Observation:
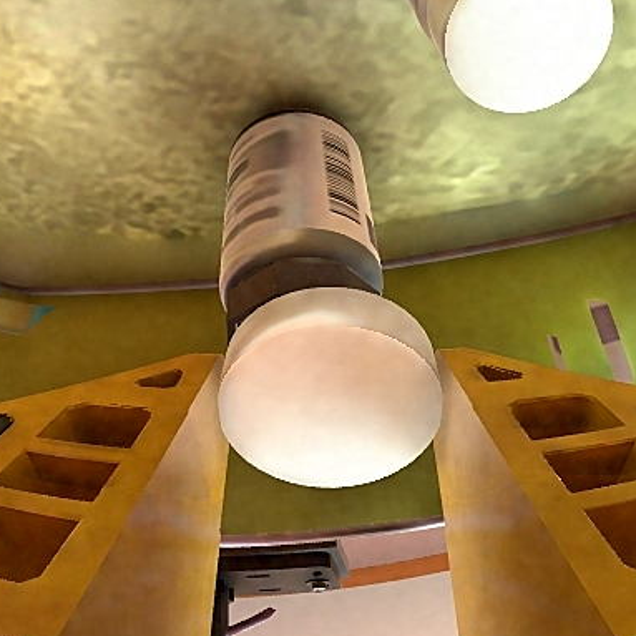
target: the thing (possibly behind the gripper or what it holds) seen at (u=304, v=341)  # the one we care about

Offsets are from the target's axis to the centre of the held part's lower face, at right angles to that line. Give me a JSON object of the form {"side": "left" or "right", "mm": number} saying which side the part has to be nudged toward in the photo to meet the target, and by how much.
{"side": "left", "mm": 4}
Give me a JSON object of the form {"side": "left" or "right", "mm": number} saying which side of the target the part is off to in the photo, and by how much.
{"side": "right", "mm": 4}
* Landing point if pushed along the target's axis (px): [326, 333]
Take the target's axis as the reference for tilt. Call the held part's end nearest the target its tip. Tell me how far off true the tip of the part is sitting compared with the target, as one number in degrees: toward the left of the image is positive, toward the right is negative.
-3°
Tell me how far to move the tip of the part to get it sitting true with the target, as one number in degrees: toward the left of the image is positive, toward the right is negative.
3°
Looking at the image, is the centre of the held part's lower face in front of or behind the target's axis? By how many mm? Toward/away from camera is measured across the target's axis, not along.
In front, 2 mm
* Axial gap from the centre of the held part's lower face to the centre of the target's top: 8 mm
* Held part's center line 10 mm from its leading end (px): [330, 414]
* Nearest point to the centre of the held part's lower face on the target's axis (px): [306, 380]
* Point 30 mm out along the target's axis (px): [314, 507]
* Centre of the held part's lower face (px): [330, 373]
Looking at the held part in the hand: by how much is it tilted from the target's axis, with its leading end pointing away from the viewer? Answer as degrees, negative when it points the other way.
19
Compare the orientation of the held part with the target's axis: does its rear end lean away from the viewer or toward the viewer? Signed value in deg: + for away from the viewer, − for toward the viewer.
-19
